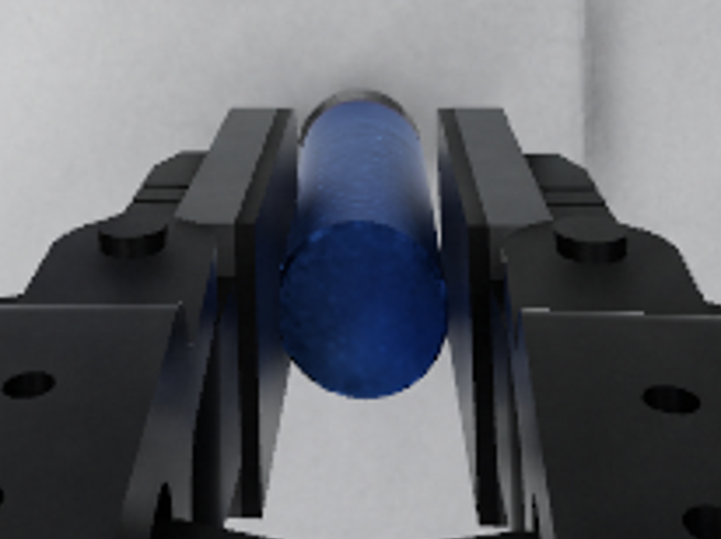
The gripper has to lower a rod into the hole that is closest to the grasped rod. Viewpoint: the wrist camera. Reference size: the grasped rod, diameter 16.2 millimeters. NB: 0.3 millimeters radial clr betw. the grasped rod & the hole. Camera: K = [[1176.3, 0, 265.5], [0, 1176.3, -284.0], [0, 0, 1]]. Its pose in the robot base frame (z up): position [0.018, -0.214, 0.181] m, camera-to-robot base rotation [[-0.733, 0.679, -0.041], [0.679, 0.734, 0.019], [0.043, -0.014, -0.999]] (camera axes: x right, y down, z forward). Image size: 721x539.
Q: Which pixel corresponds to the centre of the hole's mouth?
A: (358, 153)
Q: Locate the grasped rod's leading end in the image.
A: (362, 158)
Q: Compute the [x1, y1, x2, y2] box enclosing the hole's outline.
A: [296, 90, 420, 216]
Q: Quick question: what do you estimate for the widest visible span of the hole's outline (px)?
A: 127 px
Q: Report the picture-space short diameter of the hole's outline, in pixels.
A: 122 px
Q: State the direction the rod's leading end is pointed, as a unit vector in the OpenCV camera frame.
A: [0.09, 0.10, 0.99]
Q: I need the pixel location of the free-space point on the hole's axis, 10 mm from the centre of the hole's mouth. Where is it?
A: (368, 181)
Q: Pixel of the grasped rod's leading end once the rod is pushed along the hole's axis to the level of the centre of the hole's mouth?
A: (359, 148)
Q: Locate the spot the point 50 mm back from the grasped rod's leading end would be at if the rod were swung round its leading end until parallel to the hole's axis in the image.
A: (431, 357)
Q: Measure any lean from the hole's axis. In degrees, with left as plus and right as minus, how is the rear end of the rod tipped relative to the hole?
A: +5°
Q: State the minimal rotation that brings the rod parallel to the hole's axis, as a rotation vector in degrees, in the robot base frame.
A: [-9, -2, 0]
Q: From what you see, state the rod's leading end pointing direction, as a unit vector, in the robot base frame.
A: [-0.04, 0.15, -0.99]
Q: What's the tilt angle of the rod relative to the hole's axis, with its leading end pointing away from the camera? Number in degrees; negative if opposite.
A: 7
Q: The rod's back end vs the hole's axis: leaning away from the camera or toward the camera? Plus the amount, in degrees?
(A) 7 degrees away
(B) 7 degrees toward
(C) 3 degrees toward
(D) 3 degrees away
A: B
